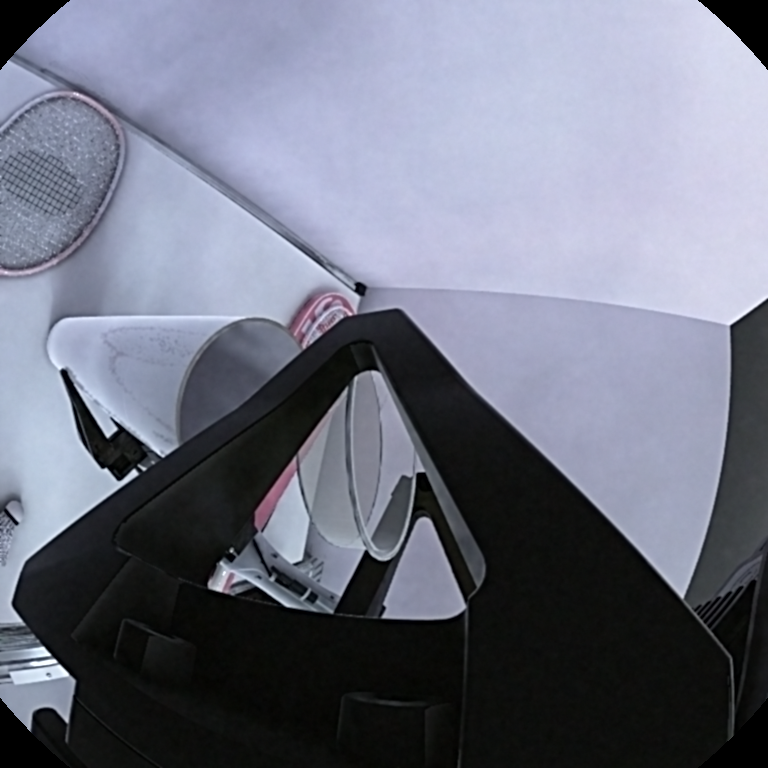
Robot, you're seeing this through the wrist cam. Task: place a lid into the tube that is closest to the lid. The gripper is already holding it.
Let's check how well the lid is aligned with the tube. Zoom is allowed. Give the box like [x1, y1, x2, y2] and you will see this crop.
[90, 230, 520, 660]
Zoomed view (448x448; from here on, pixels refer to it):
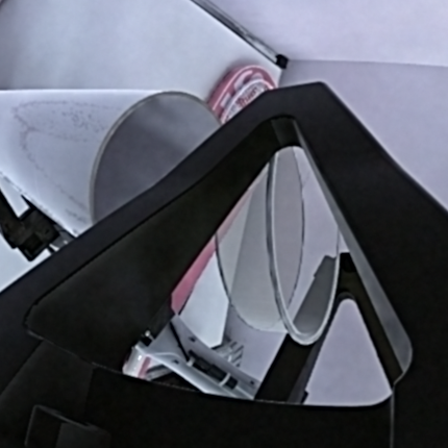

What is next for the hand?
Tilt the lid's tail end 15° down in the image and 8° closer to the camera, pivoting on its leading end. Shift the lid 0.7 mm up in the image and 0.6 mm closer to the camera. Then guide it straight in.
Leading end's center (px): (270, 218)
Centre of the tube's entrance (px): (173, 187)
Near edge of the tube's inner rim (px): (98, 163)
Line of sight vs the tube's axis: 43°
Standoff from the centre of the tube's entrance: 40.3 mm
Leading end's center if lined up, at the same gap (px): (270, 215)
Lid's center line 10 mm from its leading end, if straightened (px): (302, 226)
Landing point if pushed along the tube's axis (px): (173, 189)
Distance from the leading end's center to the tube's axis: 0.9 mm
